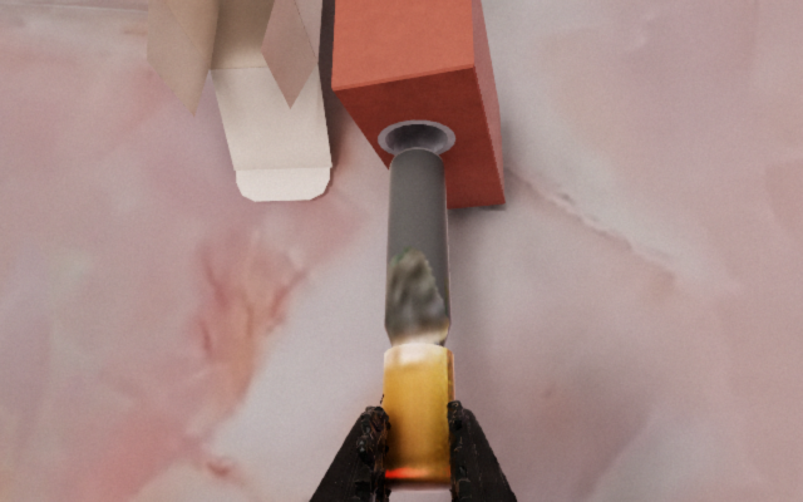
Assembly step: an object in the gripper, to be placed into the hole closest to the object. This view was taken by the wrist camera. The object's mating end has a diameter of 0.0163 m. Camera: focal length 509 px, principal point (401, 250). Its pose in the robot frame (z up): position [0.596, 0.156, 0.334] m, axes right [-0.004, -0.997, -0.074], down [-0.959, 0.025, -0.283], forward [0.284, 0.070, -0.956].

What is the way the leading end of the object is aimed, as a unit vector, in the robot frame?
[0.96, 0.00, -0.27]
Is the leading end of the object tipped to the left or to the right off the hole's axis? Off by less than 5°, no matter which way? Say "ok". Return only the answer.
ok
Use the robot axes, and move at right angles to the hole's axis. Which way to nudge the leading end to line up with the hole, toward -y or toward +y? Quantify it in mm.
-y, 0.3 mm
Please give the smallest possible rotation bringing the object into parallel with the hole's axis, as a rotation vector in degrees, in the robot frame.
[0, -16, 0]
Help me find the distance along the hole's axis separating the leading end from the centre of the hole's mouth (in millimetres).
3.7 mm
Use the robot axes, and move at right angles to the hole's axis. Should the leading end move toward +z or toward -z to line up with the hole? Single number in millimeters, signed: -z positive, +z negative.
-8.4
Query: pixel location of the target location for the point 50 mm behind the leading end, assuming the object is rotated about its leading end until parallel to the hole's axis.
(418, 335)
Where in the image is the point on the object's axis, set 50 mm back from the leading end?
(417, 320)
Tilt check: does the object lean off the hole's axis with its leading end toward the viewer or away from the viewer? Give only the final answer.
away
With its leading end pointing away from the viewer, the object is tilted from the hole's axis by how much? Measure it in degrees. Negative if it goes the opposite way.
+15.9
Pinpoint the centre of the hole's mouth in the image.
(416, 140)
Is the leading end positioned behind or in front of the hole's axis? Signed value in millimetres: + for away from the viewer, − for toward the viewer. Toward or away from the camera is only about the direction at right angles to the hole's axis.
+8.4
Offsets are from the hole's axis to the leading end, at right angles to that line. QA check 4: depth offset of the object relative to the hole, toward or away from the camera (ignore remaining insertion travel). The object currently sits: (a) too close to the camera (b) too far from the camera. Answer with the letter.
b
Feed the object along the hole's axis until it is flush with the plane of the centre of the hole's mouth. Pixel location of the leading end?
(416, 154)
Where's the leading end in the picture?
(417, 165)
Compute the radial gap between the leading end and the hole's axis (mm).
8.4 mm
